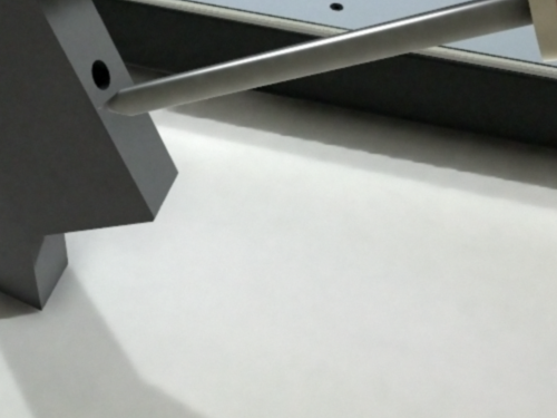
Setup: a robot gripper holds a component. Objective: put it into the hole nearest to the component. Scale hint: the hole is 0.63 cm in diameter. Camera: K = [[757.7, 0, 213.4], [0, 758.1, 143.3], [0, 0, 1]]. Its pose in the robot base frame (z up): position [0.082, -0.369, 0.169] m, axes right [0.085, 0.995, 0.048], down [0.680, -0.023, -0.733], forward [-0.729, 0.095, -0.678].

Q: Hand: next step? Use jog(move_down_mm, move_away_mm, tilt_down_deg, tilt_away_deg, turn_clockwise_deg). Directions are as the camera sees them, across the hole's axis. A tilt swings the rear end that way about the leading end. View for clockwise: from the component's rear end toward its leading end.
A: jog(-6.3, 6.9, 1, 1, 0)
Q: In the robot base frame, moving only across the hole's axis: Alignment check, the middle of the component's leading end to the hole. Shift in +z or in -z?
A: +z
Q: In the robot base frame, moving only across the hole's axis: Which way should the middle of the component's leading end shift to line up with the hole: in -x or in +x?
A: -x
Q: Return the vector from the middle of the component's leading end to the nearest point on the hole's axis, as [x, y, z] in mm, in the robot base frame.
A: [-8.9, 2.1, 1.7]
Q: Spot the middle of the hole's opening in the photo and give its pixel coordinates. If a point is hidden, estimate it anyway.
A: (101, 75)
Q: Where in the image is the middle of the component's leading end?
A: (97, 108)
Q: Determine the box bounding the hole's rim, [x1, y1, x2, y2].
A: [91, 59, 110, 90]
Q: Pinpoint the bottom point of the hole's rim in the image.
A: (104, 90)
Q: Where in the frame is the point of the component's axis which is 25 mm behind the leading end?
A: (210, 82)
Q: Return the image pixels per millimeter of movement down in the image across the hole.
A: 5.0
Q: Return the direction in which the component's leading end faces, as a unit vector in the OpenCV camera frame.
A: [-0.87, 0.17, 0.46]
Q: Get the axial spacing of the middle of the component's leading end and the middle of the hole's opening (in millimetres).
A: 2.0
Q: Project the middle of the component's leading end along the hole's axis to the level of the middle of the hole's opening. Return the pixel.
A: (89, 110)
